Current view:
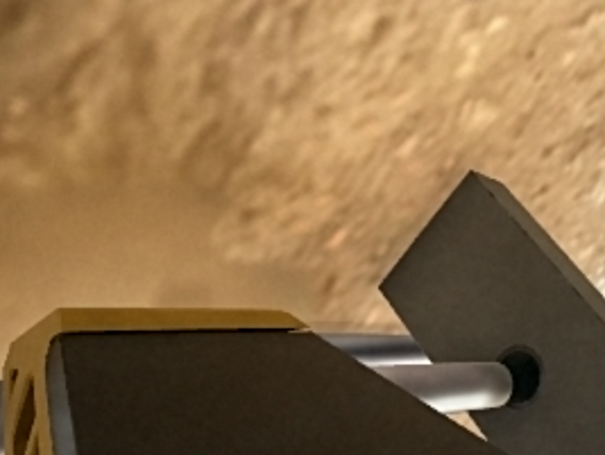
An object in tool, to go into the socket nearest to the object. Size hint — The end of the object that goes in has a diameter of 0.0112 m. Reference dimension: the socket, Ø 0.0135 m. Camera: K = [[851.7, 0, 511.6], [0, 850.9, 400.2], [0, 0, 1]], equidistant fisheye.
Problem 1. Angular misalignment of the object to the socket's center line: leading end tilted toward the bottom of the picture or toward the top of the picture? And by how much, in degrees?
5° up

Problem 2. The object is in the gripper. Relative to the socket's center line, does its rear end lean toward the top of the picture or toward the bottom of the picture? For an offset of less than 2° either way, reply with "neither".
down

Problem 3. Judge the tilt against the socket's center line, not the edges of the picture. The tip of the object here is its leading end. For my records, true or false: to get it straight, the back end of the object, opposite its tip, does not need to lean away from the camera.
False

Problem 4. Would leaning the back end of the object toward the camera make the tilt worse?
Yes

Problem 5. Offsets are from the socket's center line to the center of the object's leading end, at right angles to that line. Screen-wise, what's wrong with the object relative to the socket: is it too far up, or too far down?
It's too far down on the screen.

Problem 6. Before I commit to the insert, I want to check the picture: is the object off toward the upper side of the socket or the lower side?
It's off toward the lower side in the picture.
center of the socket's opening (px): (518, 377)
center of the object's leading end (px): (493, 384)
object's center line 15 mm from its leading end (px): (458, 386)
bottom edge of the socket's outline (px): (515, 403)
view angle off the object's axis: 33°
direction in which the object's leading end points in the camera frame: [0.52, -0.05, 0.85]
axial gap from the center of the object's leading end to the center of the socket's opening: 10.4 mm
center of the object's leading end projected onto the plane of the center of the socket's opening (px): (516, 386)
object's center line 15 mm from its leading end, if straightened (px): (457, 381)
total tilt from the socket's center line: 5°
